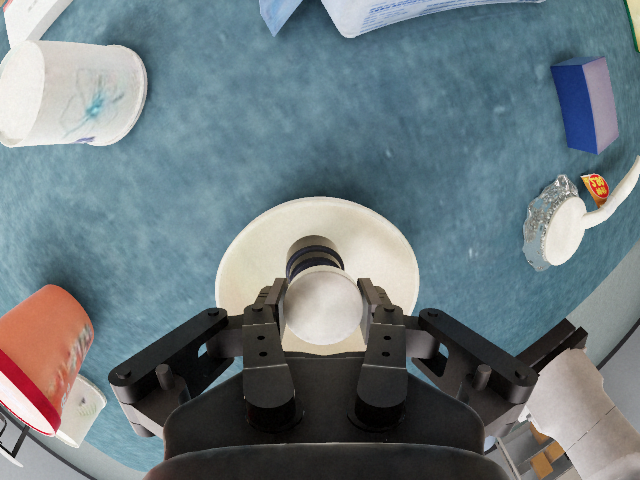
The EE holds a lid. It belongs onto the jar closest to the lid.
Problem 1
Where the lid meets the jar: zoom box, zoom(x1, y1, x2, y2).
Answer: zoom(230, 220, 380, 370)
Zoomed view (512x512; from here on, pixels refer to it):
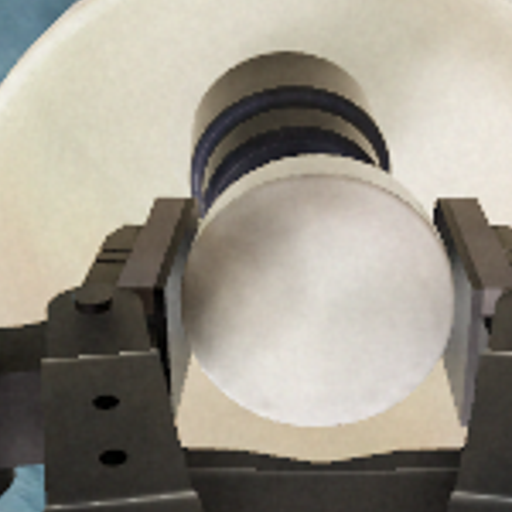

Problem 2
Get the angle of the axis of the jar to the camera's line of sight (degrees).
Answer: 33 deg

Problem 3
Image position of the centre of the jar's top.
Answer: (297, 214)

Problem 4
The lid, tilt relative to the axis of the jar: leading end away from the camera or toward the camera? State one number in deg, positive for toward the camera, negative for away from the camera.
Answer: -16

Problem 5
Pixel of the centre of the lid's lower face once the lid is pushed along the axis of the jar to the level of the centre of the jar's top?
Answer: (300, 186)

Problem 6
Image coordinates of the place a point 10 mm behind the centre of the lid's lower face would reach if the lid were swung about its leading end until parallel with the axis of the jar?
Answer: (324, 317)

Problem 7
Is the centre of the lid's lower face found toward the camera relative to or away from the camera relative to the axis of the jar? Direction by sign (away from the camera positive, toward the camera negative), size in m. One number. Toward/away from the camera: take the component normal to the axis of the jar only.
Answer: -0.0058

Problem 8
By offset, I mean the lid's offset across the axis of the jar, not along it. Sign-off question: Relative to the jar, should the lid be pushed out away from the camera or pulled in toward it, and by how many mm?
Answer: Out away from the camera, 5.8 mm

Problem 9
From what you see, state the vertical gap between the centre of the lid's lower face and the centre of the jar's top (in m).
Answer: 0.0284 m

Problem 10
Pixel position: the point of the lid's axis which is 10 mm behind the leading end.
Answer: (318, 301)

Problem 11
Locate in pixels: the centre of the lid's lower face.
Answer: (317, 278)
